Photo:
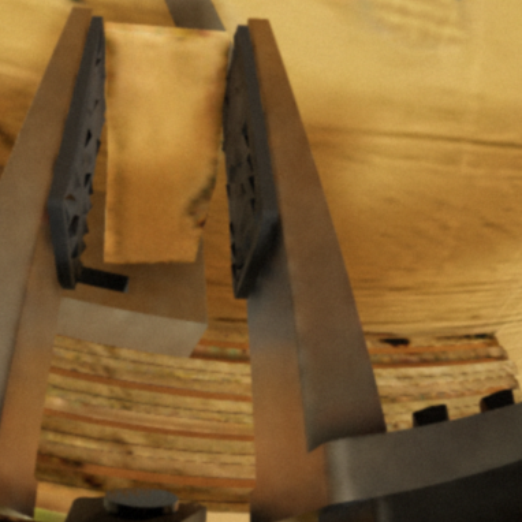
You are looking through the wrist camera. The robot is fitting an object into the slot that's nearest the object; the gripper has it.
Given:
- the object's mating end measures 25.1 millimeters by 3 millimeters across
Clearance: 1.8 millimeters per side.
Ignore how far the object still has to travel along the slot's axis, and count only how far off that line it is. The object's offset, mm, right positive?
17.0 mm
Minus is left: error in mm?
17.0 mm
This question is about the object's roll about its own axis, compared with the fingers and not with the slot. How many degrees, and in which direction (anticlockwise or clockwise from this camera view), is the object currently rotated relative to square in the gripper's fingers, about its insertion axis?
7°, anticlockwise
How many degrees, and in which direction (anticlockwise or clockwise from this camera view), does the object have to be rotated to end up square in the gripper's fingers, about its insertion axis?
7°, clockwise
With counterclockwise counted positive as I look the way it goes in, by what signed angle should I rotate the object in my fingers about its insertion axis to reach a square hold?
-7°
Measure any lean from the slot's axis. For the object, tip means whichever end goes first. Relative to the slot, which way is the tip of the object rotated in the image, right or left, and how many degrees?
Right, 10 degrees
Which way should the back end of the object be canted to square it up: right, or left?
It should be canted right.
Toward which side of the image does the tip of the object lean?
Right
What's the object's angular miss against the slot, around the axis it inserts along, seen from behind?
7 degrees counterclockwise
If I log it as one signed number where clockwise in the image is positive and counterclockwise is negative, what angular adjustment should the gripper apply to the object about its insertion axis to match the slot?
7°
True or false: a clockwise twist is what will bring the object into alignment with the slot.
True
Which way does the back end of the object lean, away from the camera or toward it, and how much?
Toward the camera, 11 degrees.
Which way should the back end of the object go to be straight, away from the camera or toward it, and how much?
Away from the camera, 11 degrees.
